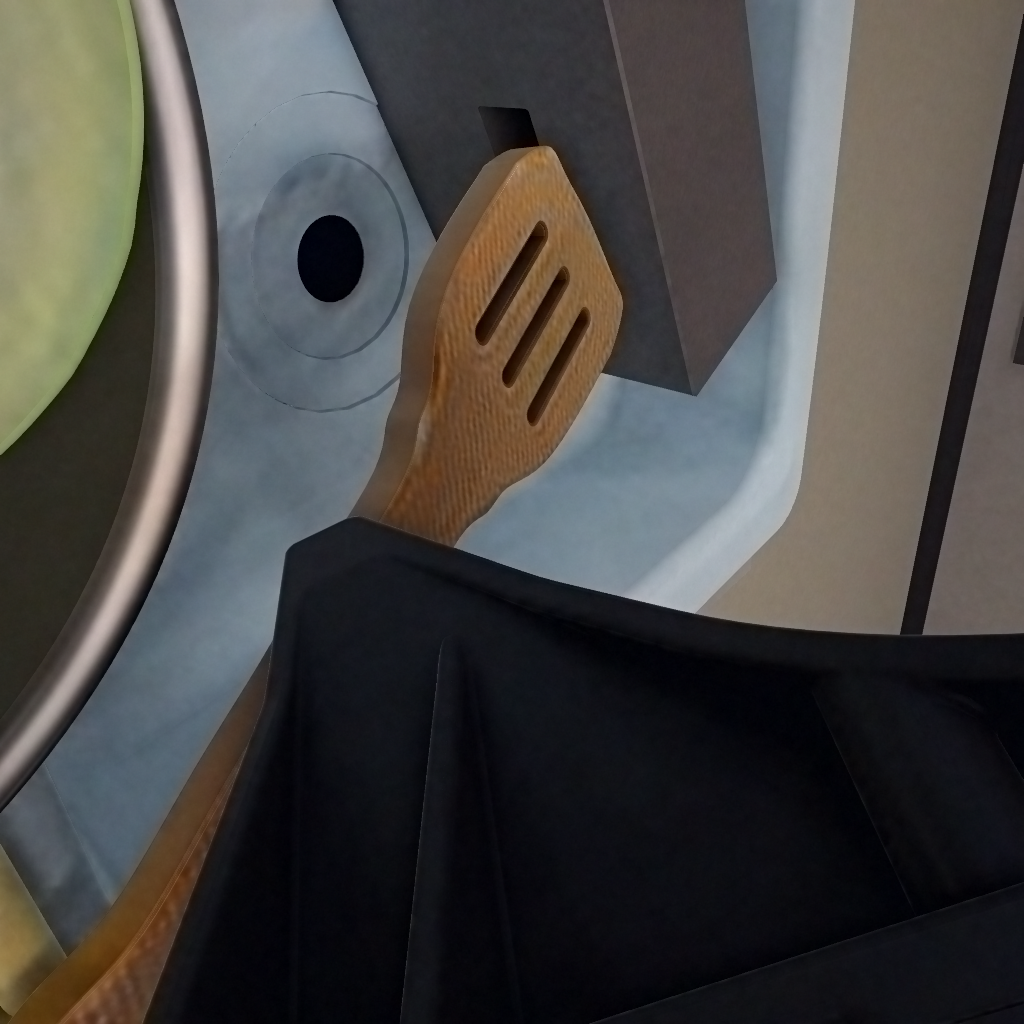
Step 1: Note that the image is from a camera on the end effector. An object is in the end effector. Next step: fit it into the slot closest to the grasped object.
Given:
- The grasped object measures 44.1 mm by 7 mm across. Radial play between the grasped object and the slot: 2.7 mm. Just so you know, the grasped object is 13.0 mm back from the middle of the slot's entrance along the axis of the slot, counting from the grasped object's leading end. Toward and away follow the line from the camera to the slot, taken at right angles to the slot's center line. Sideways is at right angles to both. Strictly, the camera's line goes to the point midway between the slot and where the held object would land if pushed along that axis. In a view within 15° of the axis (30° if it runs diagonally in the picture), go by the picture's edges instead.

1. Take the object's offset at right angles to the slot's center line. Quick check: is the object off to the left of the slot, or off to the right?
It's off to the right.

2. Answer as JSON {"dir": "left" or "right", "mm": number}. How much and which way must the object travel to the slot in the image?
{"dir": "left", "mm": 6.6}

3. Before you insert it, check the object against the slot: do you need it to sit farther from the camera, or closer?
Farther

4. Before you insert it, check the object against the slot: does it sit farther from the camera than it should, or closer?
Closer

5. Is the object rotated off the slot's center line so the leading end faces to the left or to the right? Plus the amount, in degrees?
Left, 9 degrees

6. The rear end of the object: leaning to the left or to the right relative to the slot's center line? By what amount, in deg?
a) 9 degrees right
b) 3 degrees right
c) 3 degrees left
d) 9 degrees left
a

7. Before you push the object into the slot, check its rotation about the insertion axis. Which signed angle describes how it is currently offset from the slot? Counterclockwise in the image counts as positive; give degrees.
+5°

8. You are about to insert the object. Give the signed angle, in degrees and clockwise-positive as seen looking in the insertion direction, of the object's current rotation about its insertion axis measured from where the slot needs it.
-5°

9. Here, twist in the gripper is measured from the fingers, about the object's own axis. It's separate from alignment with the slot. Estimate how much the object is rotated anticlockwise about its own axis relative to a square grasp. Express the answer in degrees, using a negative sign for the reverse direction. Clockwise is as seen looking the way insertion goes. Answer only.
-1
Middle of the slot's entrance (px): [538, 218]
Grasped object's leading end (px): [577, 227]
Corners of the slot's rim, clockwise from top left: [477, 105], [527, 108], [592, 315], [547, 305]
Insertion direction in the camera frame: [0.56, -0.74, 0.38]
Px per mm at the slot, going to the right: 4.9
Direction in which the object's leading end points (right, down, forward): [0.42, -0.82, 0.39]
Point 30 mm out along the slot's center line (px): [454, 313]
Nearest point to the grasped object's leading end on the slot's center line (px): [503, 258]
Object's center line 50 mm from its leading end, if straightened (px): [411, 421]
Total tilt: 9 degrees
